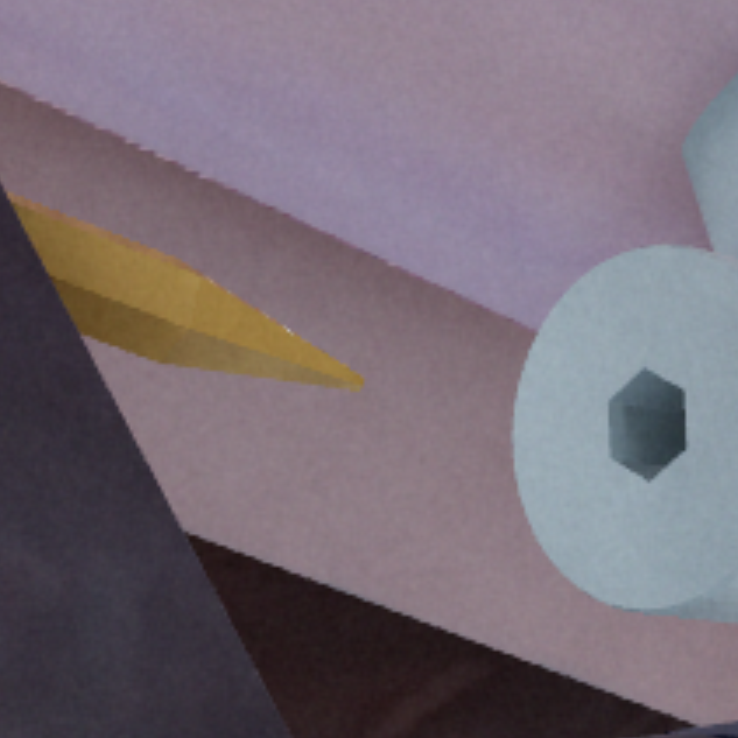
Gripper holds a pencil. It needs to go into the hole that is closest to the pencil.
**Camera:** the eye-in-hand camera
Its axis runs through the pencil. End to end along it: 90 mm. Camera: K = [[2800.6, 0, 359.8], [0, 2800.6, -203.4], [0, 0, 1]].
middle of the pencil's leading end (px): [359, 383]
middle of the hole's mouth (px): [646, 424]
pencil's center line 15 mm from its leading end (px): [155, 305]
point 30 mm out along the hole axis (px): [322, 365]
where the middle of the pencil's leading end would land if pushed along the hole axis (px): [598, 425]
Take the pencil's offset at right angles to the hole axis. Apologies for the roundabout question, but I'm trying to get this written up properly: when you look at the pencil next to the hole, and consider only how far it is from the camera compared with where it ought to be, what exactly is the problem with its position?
It's too far from the camera
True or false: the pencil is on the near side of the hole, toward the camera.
False
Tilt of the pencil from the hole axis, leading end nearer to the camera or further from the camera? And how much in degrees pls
12.6 degrees nearer
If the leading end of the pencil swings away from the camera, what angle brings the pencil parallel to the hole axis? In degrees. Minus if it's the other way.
+12.6
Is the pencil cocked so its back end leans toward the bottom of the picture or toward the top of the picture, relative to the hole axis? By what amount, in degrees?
9.0 degrees up
